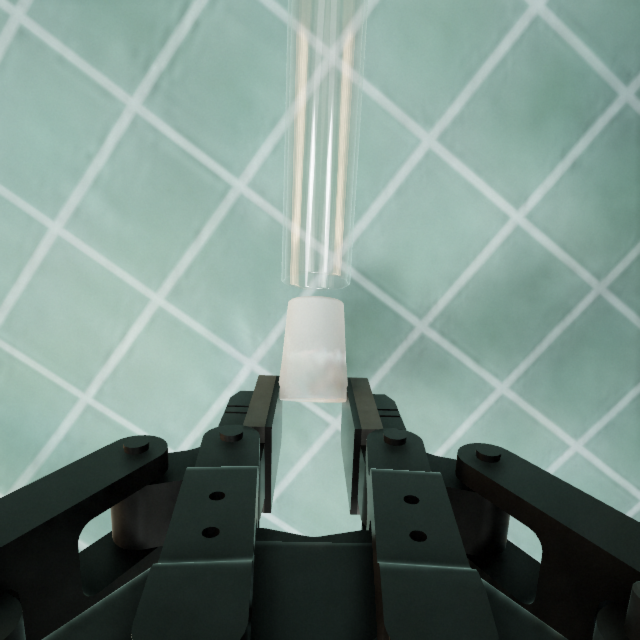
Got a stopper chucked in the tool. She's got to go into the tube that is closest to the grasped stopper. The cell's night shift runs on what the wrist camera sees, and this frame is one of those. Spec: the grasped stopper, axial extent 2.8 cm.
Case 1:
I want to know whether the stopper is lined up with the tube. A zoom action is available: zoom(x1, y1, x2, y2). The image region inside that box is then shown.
zoom(210, 260, 410, 460)
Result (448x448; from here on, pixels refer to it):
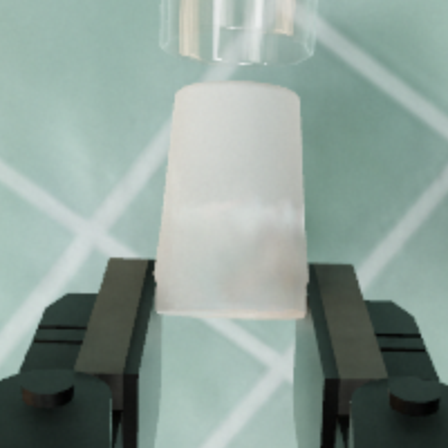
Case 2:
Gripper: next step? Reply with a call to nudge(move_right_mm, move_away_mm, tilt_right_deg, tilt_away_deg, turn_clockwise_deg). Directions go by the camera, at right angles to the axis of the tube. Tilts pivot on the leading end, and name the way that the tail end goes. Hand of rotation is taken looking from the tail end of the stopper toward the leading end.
nudge(-0.3, 3.1, -1, 29, 0)
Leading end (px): [237, 93]
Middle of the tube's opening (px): [237, 48]
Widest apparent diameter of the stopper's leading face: 125 px
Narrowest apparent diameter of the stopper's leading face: 28 px
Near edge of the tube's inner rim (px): [236, 66]
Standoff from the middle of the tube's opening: 5.2 mm
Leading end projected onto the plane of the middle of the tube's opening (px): [239, 54]
